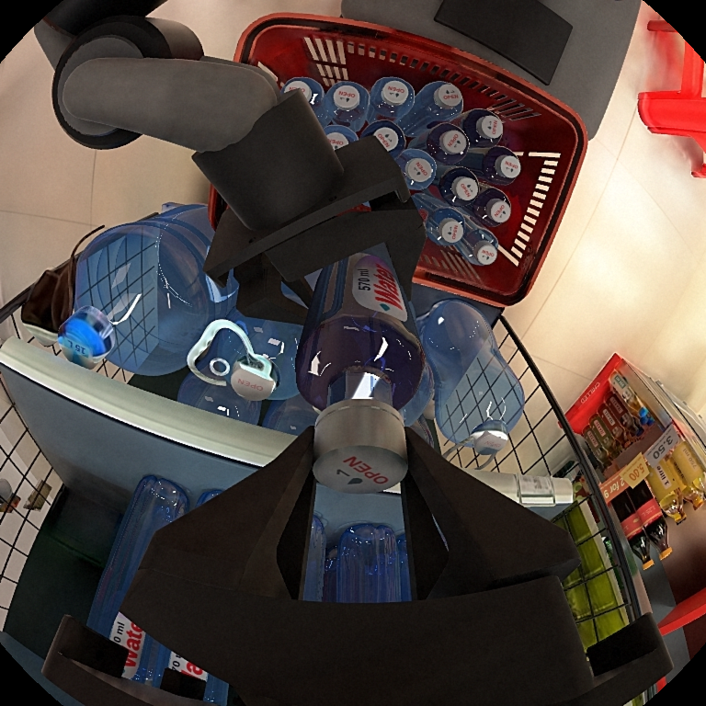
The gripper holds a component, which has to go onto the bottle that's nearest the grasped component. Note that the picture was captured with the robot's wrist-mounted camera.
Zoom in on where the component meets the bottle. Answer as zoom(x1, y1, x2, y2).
zoom(290, 380, 430, 520)
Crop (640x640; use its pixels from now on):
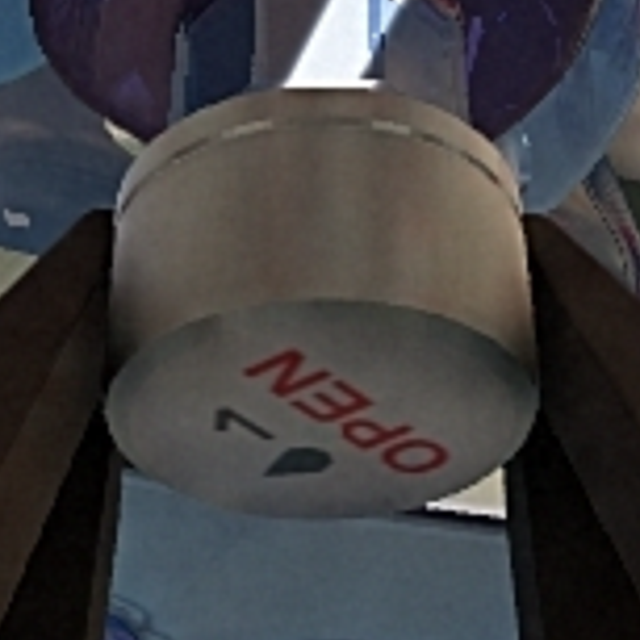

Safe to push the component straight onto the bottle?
No. Move the component 2.0 mm to the far side. Then push it straight on.
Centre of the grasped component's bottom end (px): [318, 222]
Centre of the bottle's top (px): [320, 189]
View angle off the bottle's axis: 48°
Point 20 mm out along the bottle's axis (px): [322, 386]
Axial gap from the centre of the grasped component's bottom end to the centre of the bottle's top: 5.4 mm
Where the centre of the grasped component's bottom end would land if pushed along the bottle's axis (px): [318, 173]
